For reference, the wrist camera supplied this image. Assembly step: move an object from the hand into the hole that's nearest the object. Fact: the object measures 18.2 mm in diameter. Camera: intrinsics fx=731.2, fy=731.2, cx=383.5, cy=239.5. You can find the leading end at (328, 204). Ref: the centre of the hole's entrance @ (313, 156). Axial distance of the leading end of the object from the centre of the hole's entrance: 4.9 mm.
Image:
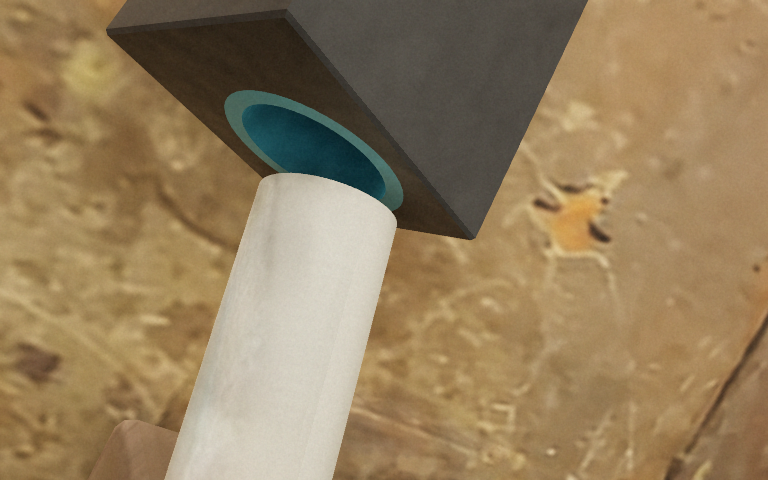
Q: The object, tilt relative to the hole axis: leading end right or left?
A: Left
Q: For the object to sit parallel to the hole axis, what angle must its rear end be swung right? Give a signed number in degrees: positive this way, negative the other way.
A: -12
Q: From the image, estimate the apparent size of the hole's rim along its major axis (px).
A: 164
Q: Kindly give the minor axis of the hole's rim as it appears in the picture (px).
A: 58
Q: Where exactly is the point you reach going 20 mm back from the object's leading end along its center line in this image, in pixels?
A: (284, 356)
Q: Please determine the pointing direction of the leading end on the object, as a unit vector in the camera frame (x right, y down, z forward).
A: [0.24, -0.93, 0.29]
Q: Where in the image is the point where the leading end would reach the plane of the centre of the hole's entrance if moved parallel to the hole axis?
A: (346, 173)
